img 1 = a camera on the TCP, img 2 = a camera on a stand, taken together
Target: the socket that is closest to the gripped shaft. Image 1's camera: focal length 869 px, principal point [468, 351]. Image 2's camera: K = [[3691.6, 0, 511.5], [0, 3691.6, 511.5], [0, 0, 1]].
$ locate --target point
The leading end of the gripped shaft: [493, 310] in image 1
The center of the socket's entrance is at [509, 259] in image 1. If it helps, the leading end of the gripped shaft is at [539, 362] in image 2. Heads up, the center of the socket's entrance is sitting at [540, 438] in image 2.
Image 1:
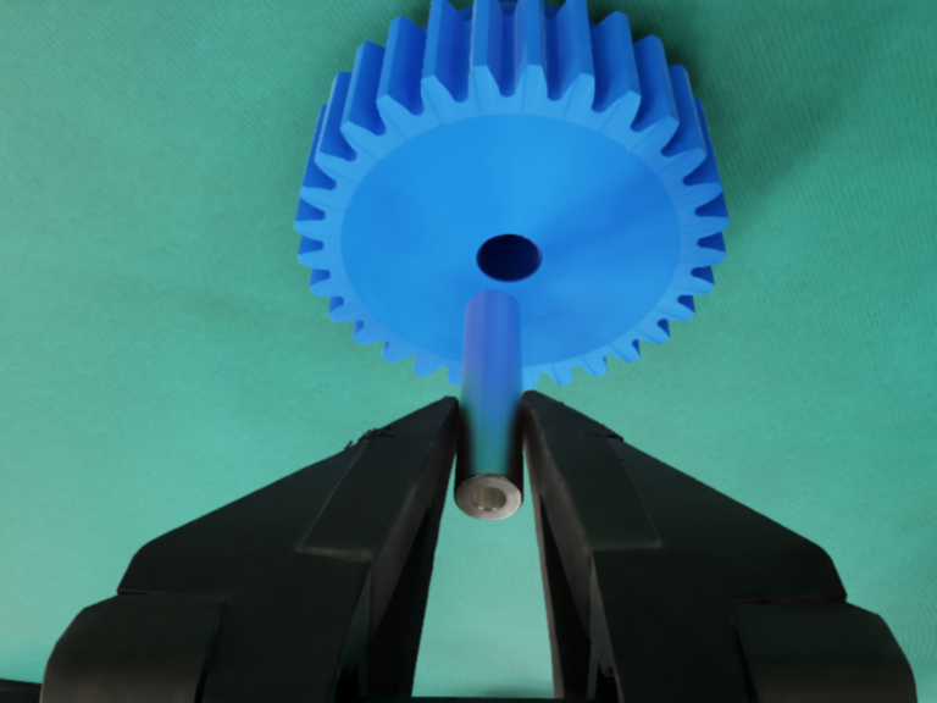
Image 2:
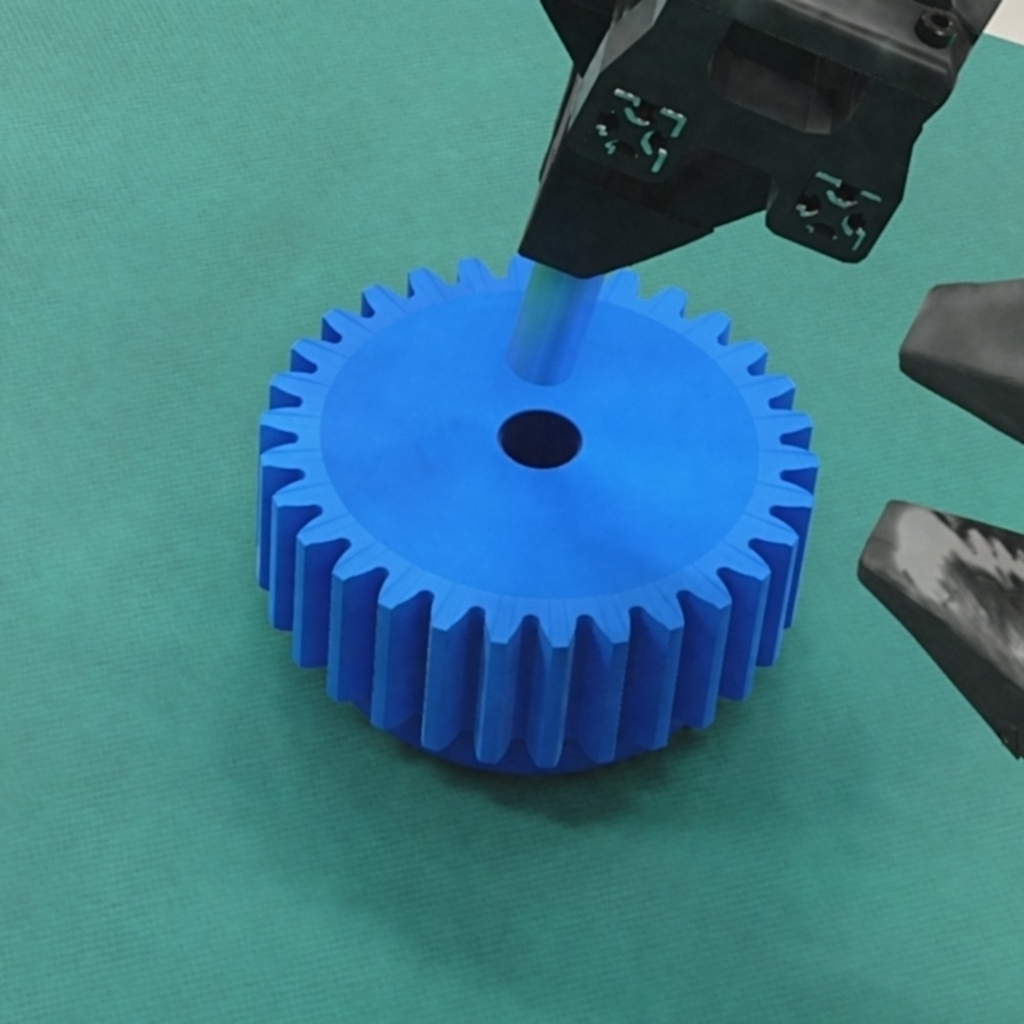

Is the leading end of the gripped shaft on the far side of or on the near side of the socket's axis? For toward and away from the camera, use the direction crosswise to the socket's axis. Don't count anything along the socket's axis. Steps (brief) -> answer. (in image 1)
Image 1: leading end at [493, 310], socket at [509, 259]
Image 2: leading end at [539, 362], socket at [540, 438]
Let g be the gap along the axis, d the offset away from image 1's camera, and s the offset to the right in image 1
s ≈ -3.4 mm
In image 1 it looks 11.3 mm out along the axis: 0.68 g + 0.73 d + 0.01 s = 11.3
In image 2 it looks -1.4 mm across the axis (right is positive): -1.0 d - 0.09 s = -1.4
Solving: g = 14.8 mm, d = 1.7 mm
=> Far side

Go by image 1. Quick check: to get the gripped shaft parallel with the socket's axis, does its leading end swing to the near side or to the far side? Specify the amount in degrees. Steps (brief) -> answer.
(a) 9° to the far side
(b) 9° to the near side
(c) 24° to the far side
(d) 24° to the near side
If it were straight, the gripped shaft would be seen about 46° from end-on
It's seen about 37° from end-on
Its back end leans 46 - 37 = 9° to the near side, so its leading end points to the far side
=> b
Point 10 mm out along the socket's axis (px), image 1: [508, 290]
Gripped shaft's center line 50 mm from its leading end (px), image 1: [488, 484]
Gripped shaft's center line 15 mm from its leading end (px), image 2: [559, 300]
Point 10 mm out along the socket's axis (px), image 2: [544, 397]
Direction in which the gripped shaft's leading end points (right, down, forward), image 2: [-0.22, 0.67, 0.71]
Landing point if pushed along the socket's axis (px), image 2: [533, 423]
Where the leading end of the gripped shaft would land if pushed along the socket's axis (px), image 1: [494, 264]
